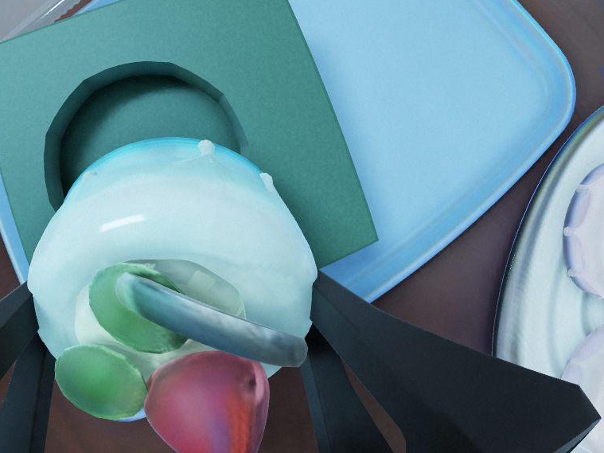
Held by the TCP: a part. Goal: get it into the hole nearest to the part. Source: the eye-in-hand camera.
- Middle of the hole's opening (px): x=144, y=162
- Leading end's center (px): x=172, y=245
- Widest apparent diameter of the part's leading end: 230 px
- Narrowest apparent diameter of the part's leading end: 189 px
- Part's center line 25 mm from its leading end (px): x=173, y=301
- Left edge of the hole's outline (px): x=41, y=160
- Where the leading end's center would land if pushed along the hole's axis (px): x=173, y=237
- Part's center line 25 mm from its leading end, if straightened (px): x=171, y=263
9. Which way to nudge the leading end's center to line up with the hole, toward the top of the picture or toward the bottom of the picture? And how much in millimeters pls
24.4 mm up
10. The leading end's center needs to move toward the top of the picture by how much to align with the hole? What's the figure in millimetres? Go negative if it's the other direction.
24.4
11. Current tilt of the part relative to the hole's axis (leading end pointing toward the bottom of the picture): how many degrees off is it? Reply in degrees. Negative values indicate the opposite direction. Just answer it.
-23
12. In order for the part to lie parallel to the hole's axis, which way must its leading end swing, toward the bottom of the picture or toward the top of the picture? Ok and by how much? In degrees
23° down
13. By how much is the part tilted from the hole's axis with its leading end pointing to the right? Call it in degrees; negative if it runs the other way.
-1
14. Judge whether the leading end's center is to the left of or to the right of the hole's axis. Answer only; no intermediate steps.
Right
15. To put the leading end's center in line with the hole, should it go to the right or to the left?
Left
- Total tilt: 23°
